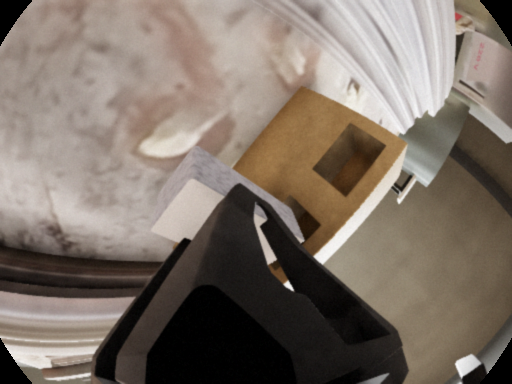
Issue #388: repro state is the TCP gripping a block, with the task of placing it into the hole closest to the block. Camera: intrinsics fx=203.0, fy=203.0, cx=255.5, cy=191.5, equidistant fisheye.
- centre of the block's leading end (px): (275, 240)
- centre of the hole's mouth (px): (283, 232)
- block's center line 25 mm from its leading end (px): (238, 222)
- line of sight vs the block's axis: 44.6°
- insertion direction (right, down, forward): [0.54, 0.25, 0.81]
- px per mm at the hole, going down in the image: 1.9
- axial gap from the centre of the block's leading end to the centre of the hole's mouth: 5 mm
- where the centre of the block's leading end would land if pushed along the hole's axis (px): (280, 241)
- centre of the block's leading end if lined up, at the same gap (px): (278, 232)
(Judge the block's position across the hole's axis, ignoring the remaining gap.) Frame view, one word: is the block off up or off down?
down
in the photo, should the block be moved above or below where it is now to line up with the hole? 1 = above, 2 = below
1
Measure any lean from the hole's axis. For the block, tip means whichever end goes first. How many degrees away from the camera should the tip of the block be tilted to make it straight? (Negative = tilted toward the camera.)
16.4°
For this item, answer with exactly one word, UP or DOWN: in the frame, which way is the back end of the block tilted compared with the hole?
UP
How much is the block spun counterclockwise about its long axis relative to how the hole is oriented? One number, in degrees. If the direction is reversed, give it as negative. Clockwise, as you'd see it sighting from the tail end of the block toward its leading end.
-12.9
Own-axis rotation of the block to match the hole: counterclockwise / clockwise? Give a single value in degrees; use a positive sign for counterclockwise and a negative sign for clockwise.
12.9
